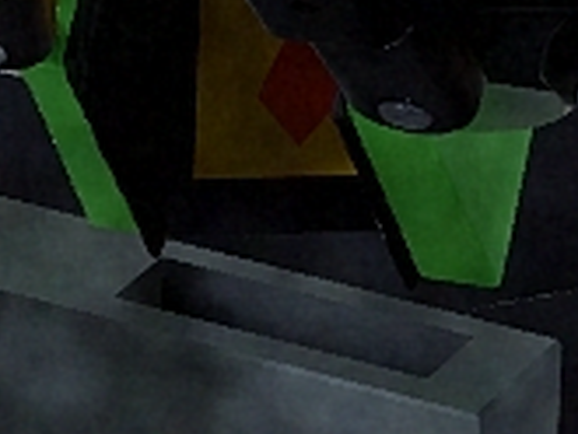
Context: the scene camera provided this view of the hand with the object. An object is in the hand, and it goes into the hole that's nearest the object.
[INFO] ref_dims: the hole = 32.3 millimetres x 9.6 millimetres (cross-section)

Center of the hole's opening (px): (292, 316)
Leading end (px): (289, 216)
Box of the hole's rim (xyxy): [112, 256, 474, 379]
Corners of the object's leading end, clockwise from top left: (142, 200), (424, 193), (437, 232), (152, 239)
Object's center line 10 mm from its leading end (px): (293, 117)
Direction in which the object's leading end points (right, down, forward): [-0.03, 0.87, 0.48]
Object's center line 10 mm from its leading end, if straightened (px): (292, 117)
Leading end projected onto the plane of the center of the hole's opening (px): (286, 316)

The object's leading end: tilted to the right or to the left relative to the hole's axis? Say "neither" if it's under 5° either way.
neither

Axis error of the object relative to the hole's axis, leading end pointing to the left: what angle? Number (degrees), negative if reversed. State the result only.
1

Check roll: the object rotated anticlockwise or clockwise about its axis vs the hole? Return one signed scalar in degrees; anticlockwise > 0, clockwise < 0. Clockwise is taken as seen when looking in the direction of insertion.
35

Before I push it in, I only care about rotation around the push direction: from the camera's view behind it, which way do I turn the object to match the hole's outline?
Clockwise

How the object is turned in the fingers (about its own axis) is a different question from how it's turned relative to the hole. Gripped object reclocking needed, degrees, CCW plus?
-23°

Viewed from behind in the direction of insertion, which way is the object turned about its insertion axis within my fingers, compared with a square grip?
Anticlockwise

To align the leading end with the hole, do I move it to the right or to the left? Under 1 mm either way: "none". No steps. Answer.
none

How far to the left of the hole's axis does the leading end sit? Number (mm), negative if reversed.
0.6

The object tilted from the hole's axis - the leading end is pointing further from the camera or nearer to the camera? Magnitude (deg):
0°
